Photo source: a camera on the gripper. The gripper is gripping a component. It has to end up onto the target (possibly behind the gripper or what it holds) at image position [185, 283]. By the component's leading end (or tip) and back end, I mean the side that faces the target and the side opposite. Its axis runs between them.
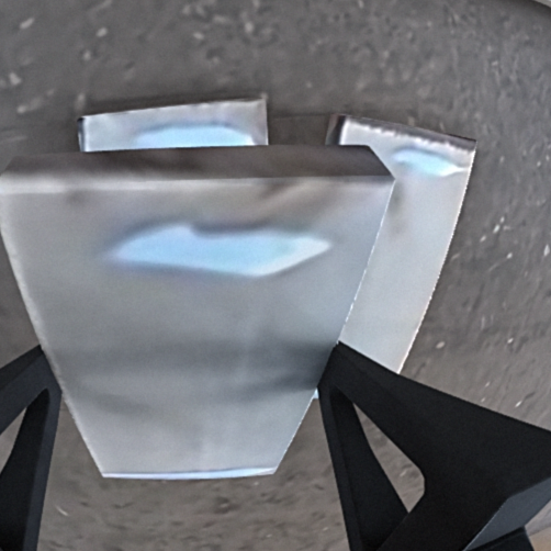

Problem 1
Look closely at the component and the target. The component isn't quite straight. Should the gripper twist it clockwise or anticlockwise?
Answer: anticlockwise

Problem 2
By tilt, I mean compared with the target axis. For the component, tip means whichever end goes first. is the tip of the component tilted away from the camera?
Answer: no

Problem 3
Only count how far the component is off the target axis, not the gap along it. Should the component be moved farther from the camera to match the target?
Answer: Yes

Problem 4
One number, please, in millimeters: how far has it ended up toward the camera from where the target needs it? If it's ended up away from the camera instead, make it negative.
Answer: +2.4 mm
